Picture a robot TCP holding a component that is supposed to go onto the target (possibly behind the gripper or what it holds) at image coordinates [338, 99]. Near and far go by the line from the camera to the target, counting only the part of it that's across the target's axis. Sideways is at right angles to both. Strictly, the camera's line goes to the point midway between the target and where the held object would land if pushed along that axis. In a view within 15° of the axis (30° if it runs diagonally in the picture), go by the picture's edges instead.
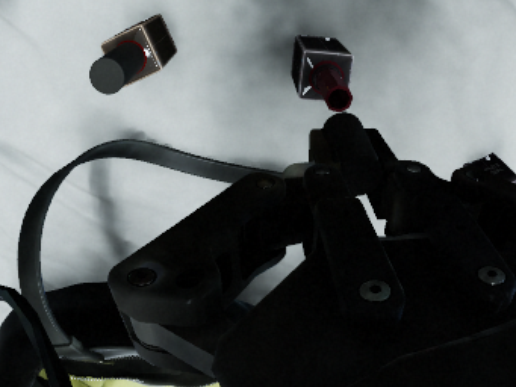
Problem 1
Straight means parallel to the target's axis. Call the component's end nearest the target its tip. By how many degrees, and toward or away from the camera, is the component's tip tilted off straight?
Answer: 3 degrees, toward the camera.
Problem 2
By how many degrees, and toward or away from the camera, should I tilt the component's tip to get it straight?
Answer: 3 degrees, away from the camera.
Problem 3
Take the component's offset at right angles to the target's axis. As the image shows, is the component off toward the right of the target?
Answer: No
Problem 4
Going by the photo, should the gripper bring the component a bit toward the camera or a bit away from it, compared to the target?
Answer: A bit toward the camera, 6.9 mm.
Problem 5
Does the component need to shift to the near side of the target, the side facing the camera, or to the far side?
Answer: near
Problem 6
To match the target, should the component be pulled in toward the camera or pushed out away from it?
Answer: Pulled in
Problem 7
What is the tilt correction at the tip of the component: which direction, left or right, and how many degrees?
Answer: Left, 2°
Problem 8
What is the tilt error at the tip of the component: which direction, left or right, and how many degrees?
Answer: Right, 2°
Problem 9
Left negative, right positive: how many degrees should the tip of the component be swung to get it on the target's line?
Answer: -2°
